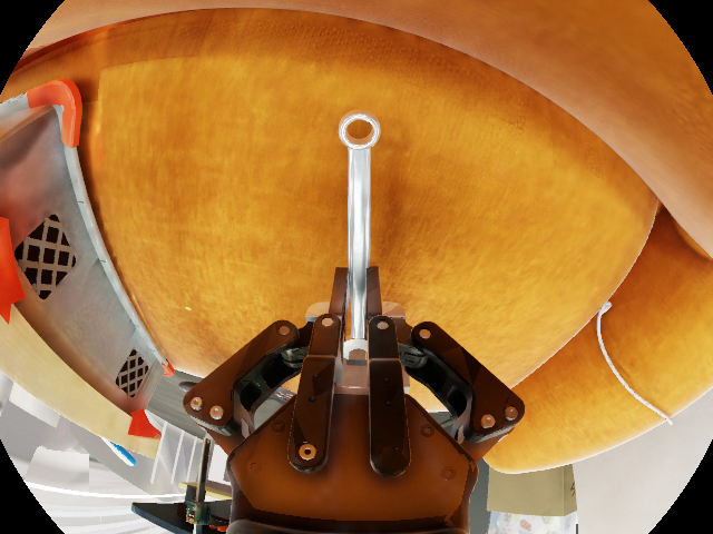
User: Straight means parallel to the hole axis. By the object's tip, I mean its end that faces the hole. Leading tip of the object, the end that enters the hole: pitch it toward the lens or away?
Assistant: Away
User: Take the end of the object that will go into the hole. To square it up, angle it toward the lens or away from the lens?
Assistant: Away from the lens
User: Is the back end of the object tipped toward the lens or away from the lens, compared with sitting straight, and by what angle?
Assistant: Away from the lens, 9°
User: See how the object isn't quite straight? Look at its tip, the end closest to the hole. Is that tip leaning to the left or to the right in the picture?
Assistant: Left
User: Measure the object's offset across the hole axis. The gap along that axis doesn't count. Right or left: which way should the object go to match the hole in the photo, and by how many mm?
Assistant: Right, 3.8 mm
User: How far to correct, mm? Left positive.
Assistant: -3.8 mm
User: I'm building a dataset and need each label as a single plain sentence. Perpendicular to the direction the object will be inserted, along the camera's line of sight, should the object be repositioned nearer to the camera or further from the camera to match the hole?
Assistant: It should be repositioned further from the camera.
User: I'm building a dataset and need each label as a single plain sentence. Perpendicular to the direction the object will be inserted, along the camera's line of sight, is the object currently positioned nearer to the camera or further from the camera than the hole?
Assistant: It is positioned nearer to the camera.
